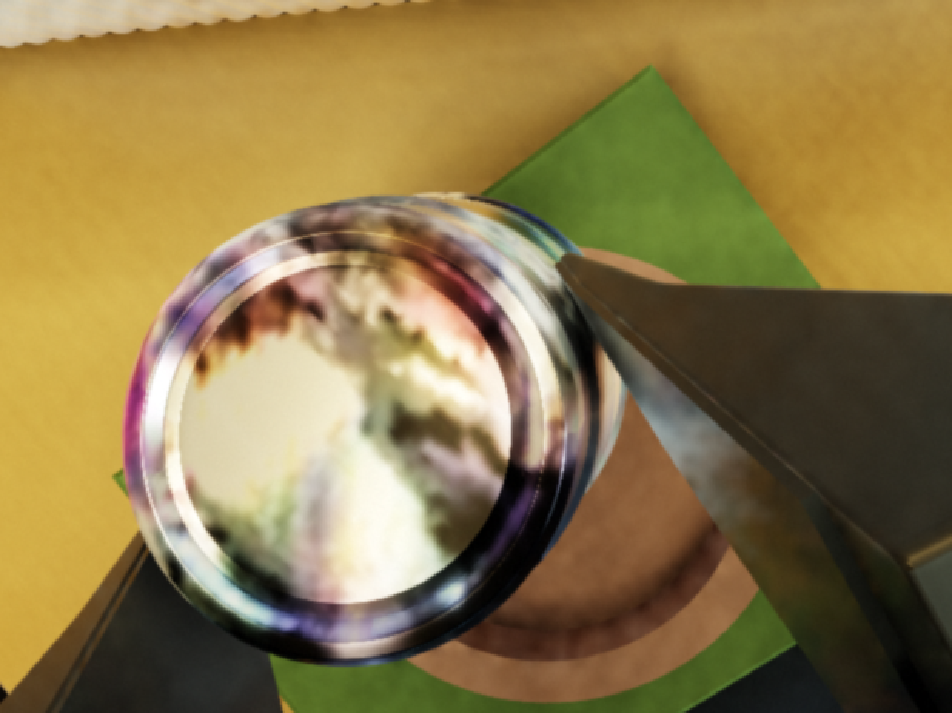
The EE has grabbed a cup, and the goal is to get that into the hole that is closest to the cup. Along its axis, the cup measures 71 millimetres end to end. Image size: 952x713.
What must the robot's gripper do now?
Swing the cup's tail end 4 degrees right and 8 degrees to the far side, pivoting on its leading end. Move the cup 21.3 mm right and 18.4 mm to the far side. Then push it straight in.

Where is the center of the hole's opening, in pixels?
[542, 481]

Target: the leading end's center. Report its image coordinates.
[433, 378]

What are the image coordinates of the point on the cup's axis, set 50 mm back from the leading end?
[372, 408]

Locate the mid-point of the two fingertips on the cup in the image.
[396, 406]

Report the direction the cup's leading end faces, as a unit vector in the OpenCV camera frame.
[0.21, 0.02, 0.98]

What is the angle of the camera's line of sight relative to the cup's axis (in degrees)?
10 degrees

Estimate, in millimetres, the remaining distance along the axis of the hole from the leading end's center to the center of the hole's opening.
8.7 mm

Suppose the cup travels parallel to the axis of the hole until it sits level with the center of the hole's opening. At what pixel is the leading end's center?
[438, 367]

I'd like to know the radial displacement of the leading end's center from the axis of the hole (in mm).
28.1 mm
